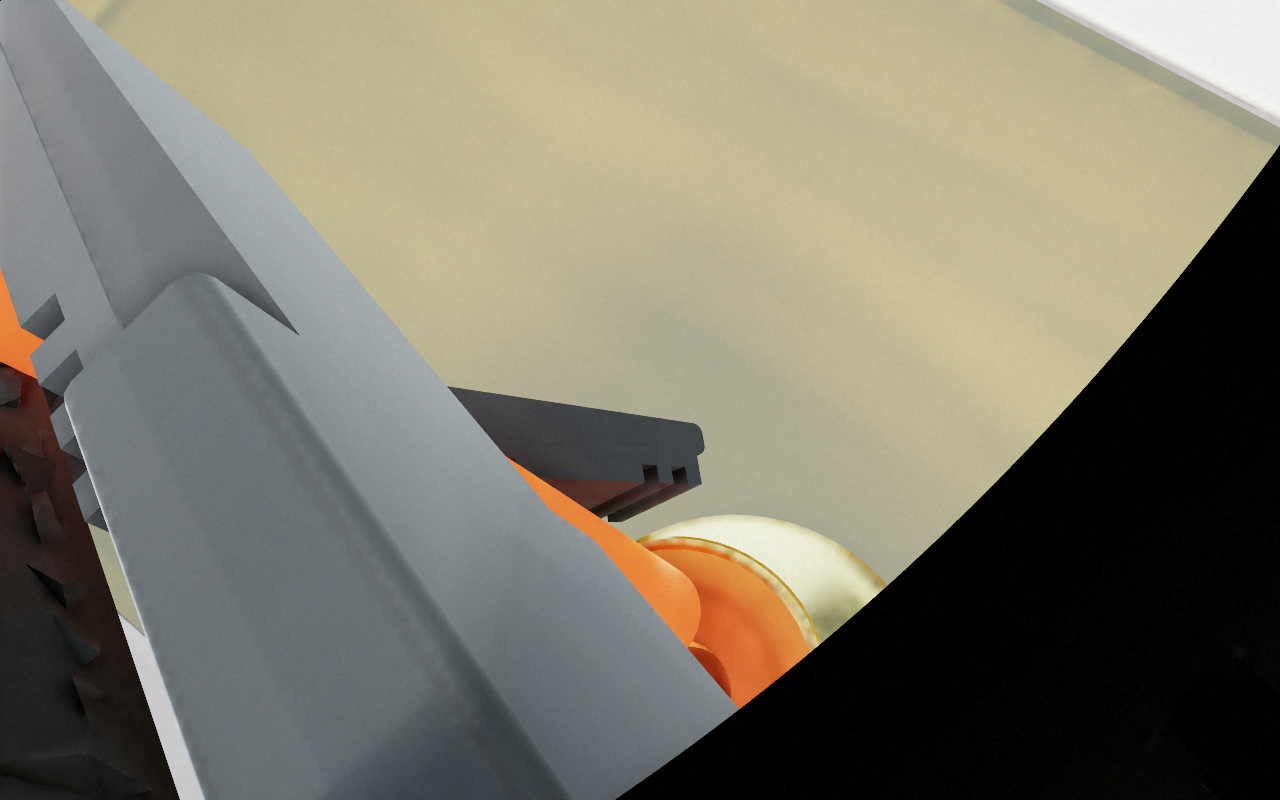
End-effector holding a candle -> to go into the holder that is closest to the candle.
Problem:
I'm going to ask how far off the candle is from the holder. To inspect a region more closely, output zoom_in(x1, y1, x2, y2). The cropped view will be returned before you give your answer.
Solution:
zoom_in(420, 250, 970, 800)
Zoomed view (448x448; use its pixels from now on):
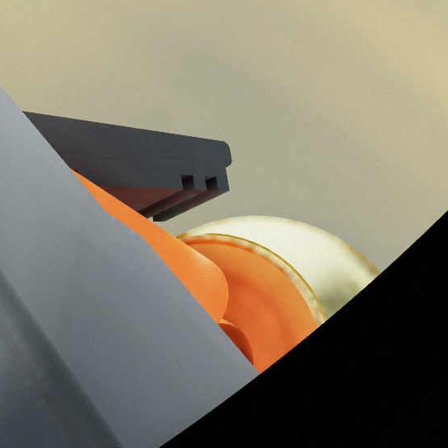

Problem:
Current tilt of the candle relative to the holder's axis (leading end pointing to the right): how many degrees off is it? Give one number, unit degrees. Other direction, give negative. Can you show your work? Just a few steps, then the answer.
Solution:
Leading end at (192, 299)
10 mm back along its center line: (160, 281)
If it were straight, that would be at (180, 290)
The difference has a component of 20.6 px to the left
At about 7.64 px/mm, that's 20.6 / 7.64 = 2.7 mm
Its tail end leans asin(2.7 / 10) = 16° that way, so its leading end points to the right
Answer: 16

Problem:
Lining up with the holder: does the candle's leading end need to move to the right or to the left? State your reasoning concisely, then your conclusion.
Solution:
Leading end at (192, 299), holder at (204, 359)
Gap along the axis ≈ 1.9 mm
Pushed straight in, it lands at (194, 301)
Its miss has a component of 9.3 px to the left
Scale that way ≈ 7.16 px/mm
Offset = 9.3 / 7.16 = 1.3 mm
Answer: Right

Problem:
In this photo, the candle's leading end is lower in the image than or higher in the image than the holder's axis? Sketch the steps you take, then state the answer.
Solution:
Leading end at (192, 299), holder at (204, 359)
Gap along the axis ≈ 1.9 mm
Pushed straight in, it lands at (194, 301)
Its miss has a component of 58.4 px toward the top of the picture
Scale that way ≈ 7.37 px/mm
Offset = 58.4 / 7.37 = 7.9 mm
Answer: Higher

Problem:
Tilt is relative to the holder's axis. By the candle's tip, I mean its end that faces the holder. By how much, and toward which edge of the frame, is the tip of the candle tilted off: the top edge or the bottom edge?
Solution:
7° toward the bottom edge

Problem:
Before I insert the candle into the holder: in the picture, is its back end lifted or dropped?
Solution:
Lifted
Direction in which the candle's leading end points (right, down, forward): [0.43, 0.38, 0.82]
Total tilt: 17°
